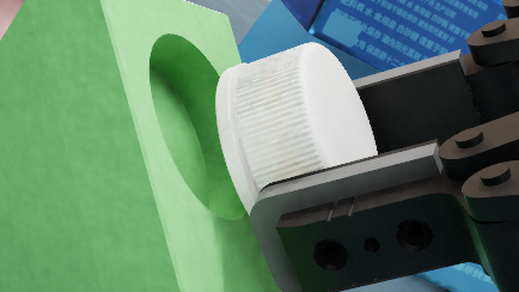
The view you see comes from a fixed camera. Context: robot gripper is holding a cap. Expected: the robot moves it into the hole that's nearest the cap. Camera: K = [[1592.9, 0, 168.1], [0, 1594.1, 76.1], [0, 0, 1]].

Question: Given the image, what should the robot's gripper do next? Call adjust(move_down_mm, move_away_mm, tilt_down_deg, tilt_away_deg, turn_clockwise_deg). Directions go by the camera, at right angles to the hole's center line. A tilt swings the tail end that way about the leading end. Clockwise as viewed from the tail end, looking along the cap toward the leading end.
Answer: adjust(-9.9, -8.7, -2, 0, 0)
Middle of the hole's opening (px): (202, 125)
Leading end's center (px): (260, 156)
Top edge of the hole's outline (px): (166, 32)
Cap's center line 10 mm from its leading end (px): (305, 141)
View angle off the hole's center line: 67 degrees
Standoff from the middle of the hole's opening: 5.6 mm
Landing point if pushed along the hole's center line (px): (236, 165)
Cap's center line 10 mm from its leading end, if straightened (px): (304, 140)
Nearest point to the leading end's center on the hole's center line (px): (227, 116)
